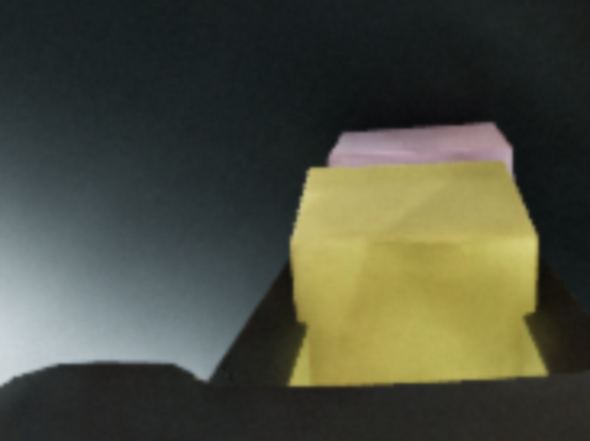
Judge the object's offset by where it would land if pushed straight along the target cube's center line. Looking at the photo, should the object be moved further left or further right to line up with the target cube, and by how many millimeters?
Further right, 2.9 mm
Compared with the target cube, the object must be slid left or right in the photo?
Right
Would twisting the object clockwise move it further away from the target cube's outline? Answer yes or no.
Yes
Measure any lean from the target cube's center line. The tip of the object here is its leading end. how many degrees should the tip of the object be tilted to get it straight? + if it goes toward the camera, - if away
-8°
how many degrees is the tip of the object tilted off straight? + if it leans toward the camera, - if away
+8°
